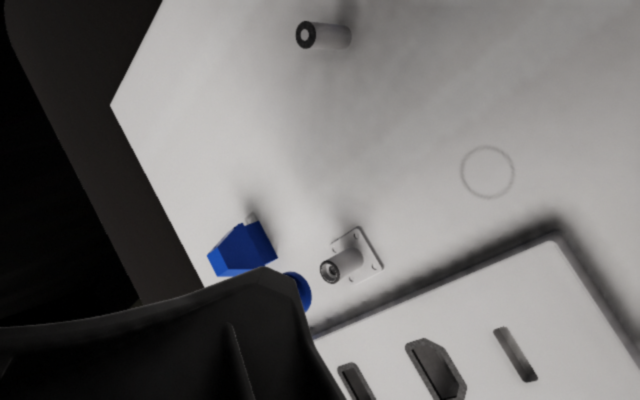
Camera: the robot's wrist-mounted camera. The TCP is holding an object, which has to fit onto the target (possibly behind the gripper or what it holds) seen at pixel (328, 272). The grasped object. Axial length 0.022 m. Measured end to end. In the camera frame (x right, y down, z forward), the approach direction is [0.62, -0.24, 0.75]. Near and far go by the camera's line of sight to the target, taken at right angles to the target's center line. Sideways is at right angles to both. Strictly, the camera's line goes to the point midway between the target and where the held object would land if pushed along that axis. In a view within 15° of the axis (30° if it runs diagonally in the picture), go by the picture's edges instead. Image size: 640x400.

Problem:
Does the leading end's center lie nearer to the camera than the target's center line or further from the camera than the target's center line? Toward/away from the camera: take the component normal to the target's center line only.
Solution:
further
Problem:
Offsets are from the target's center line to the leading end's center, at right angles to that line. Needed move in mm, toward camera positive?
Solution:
5.3 mm
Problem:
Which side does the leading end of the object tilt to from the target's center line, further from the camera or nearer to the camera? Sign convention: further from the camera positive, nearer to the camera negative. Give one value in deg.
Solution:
13
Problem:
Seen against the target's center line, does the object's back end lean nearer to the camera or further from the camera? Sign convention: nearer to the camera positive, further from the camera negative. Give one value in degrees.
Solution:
13
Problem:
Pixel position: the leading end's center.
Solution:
(293, 293)
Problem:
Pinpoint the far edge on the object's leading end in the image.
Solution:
(277, 302)
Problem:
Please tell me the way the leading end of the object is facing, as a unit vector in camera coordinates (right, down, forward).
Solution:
[0.50, -0.06, 0.86]
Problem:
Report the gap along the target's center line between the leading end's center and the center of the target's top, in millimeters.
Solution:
13.5 mm
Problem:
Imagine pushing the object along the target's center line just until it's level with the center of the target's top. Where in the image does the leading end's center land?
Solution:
(319, 278)
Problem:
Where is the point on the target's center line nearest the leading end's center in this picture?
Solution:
(303, 288)
